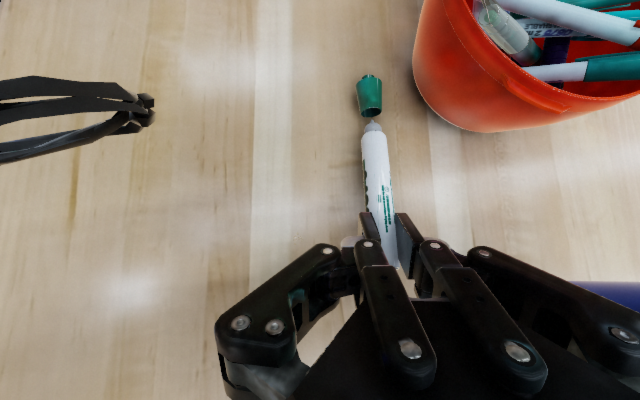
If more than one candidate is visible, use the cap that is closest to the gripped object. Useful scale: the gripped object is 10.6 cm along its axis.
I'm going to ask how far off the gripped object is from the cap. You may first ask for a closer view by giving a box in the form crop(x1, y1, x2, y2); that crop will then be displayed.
crop(320, 80, 420, 180)
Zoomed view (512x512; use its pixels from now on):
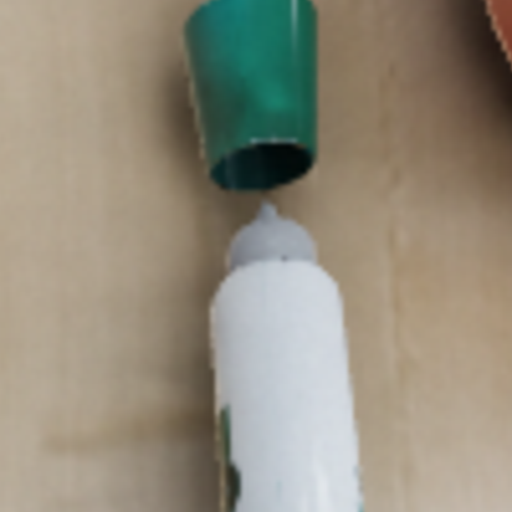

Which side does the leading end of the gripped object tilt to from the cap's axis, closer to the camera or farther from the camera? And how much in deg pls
13° farther

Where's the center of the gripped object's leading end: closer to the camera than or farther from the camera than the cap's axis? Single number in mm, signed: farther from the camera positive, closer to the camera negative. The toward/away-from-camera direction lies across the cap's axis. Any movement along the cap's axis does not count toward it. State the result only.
2

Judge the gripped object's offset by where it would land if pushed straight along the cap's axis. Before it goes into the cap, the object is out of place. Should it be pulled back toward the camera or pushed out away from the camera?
Pulled back
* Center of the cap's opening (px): (261, 167)
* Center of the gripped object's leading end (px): (266, 205)
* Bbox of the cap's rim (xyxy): [211, 142, 312, 190]
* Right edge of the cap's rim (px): (312, 159)
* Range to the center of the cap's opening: 20.8 cm
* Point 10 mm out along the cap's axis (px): (267, 234)
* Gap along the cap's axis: 5 mm
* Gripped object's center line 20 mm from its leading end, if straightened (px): (279, 339)
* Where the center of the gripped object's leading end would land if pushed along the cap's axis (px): (263, 175)
